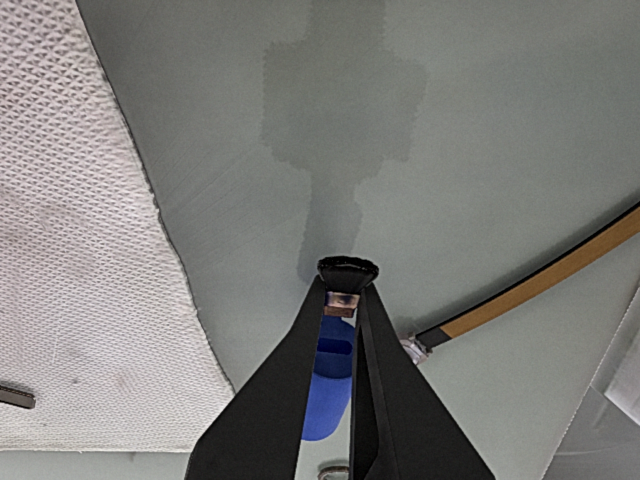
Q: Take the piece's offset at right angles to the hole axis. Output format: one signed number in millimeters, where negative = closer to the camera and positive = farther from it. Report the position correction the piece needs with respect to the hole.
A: -8.3

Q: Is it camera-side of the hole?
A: No.

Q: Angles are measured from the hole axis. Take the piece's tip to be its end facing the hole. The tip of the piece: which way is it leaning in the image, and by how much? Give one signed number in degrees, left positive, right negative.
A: -2.1°

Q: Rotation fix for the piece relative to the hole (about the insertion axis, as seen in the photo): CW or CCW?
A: CCW

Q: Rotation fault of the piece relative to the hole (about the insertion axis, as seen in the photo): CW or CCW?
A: CW

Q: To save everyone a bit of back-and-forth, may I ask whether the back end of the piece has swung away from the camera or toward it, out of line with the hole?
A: Toward

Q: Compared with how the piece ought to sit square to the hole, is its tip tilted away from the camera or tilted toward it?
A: Away from the camera

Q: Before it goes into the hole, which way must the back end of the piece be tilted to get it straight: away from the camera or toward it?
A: The back end must be tilted 18.7° away from the camera.
